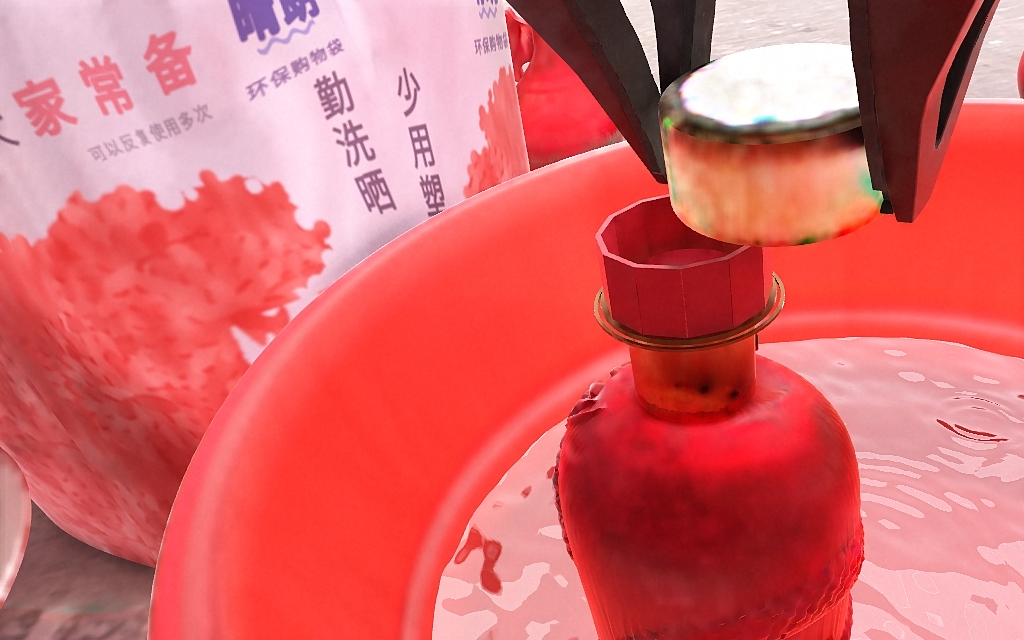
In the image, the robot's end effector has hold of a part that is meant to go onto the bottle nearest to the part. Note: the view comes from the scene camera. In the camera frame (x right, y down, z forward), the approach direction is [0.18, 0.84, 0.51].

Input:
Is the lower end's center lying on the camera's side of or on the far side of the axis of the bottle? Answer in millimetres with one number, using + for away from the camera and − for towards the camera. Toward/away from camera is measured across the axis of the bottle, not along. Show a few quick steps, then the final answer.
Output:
Lower end at (781, 189), bottle at (680, 227)
Gap along the axis ≈ 12.5 mm
Pushed straight on, it lands at (782, 242)
Its miss has a component of 23.5 px towards the camera
Scale that way ≈ 2.03 px/mm
Offset = 23.5 / 2.03 = 11.6 mm
Answer: -11.6
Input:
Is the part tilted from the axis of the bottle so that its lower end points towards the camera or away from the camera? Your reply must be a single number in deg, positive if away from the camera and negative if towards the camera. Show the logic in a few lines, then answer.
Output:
If it were straight, the part would be seen about 66° from end-on
It's seen about 61° from end-on
Its rear end leans 66 - 61 = 5° towards the camera, so its lower end points away from the camera
Answer: 5
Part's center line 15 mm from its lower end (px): (779, 122)
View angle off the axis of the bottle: 64°
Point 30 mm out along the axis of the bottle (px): (669, 102)
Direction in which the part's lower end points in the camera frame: [0.21, 0.79, 0.57]
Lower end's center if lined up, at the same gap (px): (676, 177)
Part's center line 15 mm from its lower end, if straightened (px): (779, 120)
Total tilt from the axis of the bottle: 5°
